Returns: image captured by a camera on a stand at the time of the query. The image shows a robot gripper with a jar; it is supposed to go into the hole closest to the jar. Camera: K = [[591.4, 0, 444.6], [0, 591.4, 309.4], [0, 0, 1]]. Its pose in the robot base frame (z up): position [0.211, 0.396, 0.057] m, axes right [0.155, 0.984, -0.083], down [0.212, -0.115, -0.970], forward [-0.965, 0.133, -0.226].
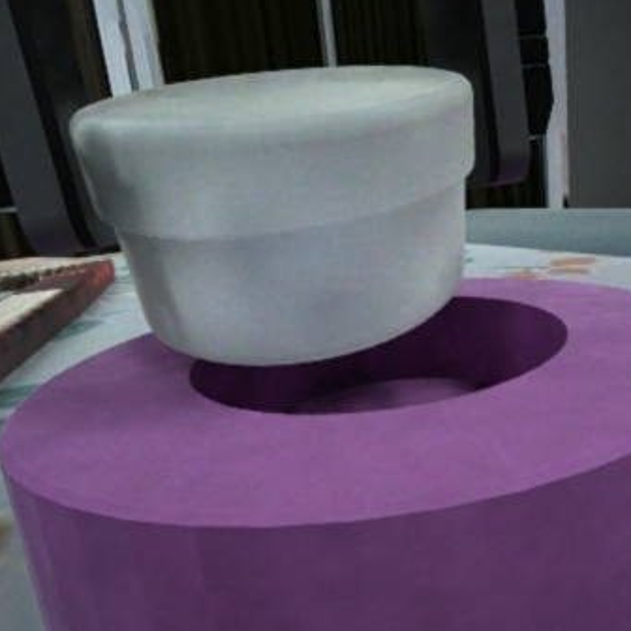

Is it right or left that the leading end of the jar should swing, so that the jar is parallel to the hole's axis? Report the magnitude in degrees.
left, 1°
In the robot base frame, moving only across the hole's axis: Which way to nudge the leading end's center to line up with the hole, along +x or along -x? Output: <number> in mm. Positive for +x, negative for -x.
6.5
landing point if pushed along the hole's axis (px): (320,335)
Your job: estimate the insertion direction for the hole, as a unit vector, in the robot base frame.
[0.00, 0.00, -1.00]
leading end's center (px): (313,281)
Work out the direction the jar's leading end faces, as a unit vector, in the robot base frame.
[-0.25, 0.02, -0.97]
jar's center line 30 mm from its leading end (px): (279,88)
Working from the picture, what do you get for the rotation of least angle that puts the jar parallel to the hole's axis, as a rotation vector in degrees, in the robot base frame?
[-1, -15, 0]
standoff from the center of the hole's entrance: 9.1 mm
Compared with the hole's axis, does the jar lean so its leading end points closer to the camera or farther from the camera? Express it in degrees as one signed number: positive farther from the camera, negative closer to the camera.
15
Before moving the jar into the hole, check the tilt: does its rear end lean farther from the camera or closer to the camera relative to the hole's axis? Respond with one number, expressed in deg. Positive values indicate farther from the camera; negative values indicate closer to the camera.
-15
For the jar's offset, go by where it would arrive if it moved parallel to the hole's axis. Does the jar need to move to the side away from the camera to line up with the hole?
No
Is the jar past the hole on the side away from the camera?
Yes
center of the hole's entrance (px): (383,337)
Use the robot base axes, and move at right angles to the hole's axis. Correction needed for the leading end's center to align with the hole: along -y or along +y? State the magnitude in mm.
+y, 10.2 mm
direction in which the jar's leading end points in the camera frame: [0.06, 0.88, 0.47]
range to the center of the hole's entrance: 9.5 cm
